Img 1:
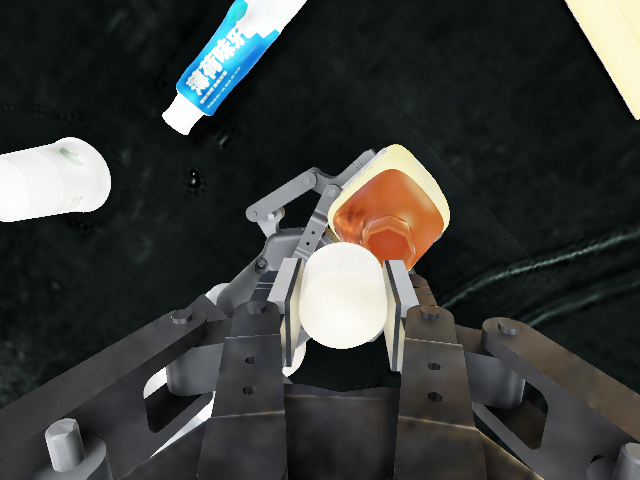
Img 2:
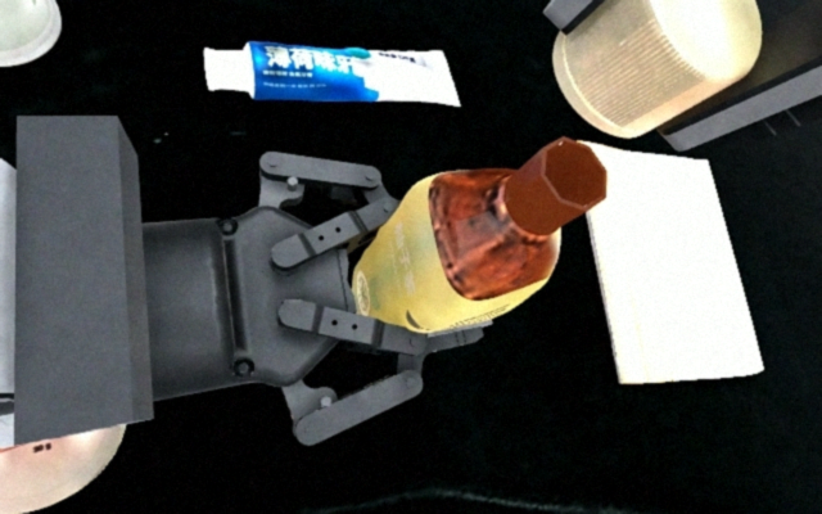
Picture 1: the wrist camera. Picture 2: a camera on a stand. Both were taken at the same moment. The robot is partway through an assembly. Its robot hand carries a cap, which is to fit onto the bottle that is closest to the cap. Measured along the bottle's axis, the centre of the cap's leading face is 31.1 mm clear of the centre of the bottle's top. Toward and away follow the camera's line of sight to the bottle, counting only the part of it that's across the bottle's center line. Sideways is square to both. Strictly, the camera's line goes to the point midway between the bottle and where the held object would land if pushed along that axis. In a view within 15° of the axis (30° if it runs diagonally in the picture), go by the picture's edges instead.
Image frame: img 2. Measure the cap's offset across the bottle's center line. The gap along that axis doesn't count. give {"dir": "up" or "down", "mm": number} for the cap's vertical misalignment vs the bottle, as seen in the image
{"dir": "up", "mm": 14.6}

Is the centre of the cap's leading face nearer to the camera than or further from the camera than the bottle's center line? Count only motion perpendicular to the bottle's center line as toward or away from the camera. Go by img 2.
nearer

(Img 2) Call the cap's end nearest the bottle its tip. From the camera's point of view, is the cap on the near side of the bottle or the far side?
The near side.

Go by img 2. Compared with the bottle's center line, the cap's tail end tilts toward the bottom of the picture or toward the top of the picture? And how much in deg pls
down, 8°

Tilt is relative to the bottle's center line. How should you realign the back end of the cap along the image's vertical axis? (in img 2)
Tilt it up
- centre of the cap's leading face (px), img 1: (343, 278)
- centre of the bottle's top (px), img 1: (387, 252)
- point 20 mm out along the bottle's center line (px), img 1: (386, 267)
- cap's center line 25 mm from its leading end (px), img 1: (343, 312)
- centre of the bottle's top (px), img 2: (575, 173)
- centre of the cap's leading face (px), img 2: (605, 76)
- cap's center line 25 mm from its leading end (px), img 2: (708, 6)
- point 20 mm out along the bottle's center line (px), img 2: (624, 138)
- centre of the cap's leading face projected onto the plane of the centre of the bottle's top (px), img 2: (532, 144)
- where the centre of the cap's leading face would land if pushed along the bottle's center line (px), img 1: (351, 254)
